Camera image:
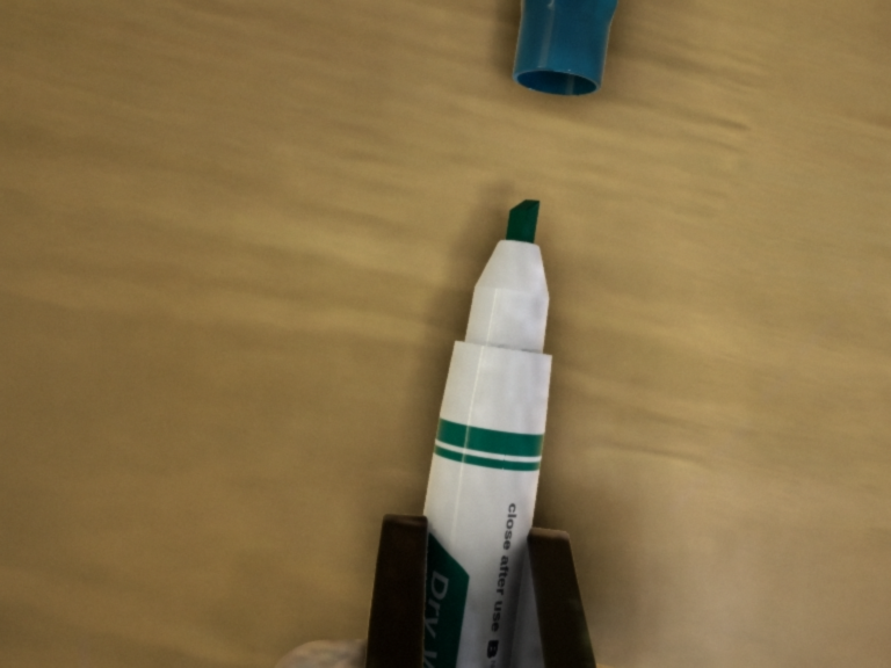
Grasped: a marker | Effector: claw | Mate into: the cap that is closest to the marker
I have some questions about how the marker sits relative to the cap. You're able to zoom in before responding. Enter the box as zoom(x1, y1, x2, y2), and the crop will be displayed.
zoom(380, 0, 840, 460)
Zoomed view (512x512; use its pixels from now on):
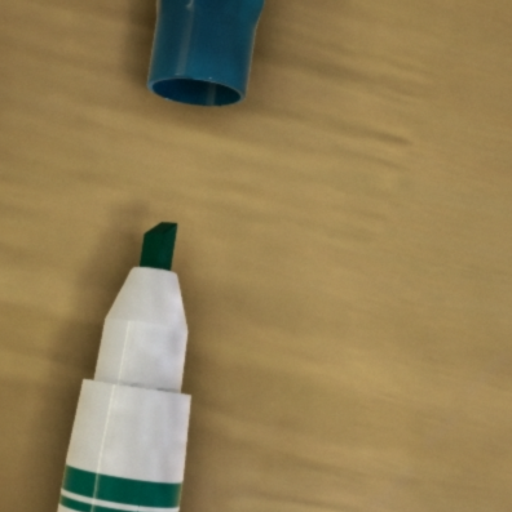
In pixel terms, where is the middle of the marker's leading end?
(165, 220)
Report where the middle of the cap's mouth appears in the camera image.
(196, 92)
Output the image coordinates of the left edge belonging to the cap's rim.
(152, 87)
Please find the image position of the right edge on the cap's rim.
(240, 98)
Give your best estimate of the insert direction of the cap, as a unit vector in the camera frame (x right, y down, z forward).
[0.14, -0.99, -0.01]
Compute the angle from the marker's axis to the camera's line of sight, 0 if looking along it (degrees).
81
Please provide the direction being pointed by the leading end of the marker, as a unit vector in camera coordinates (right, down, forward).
[0.15, -0.99, 0.00]
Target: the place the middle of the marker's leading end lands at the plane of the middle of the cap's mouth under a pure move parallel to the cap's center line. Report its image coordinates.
(184, 86)
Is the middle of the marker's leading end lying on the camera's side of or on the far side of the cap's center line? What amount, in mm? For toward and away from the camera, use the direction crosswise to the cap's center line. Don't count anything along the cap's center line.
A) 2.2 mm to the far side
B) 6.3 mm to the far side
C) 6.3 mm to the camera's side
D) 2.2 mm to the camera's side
D
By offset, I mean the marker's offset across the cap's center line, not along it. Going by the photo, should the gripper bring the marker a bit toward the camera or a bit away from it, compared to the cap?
A bit away from the camera, 2.2 mm.
